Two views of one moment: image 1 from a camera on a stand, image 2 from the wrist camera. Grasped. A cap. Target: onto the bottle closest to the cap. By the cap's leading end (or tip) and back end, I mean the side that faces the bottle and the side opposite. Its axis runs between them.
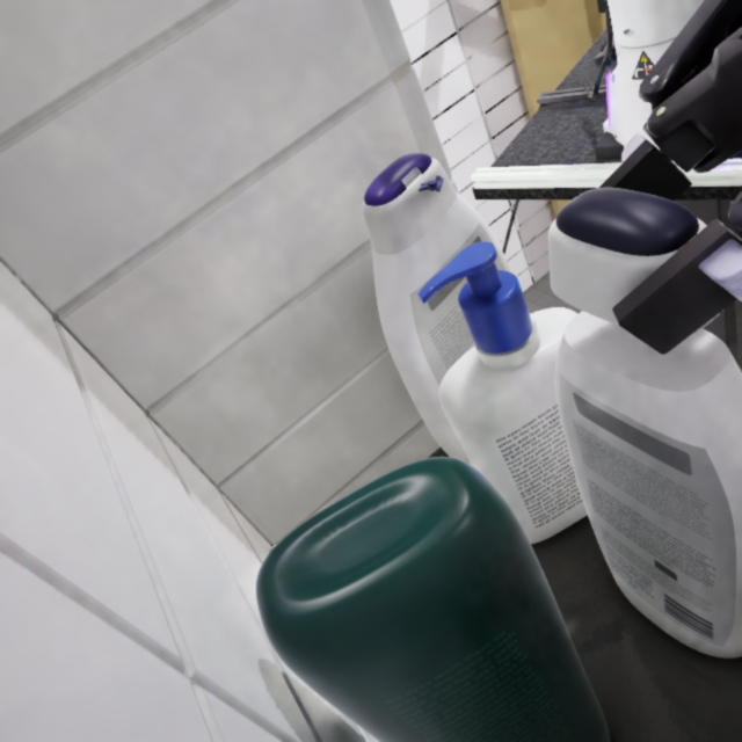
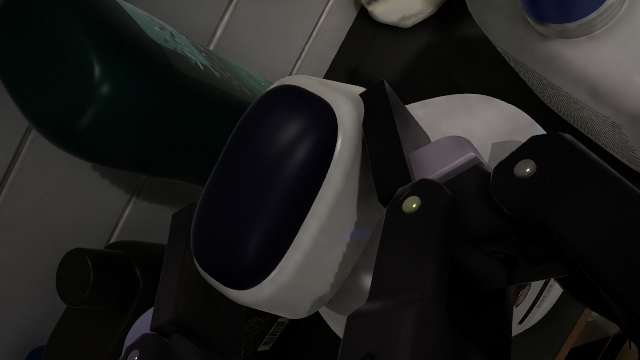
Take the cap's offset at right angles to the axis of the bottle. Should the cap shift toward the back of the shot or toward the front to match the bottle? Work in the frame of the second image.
Toward the front
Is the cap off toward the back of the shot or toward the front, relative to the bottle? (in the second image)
Toward the back
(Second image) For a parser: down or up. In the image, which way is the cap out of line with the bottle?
down
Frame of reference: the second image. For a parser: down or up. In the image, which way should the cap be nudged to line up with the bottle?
up
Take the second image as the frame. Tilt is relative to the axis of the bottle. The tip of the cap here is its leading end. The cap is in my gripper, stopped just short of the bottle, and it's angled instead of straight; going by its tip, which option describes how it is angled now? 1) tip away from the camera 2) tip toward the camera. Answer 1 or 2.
1
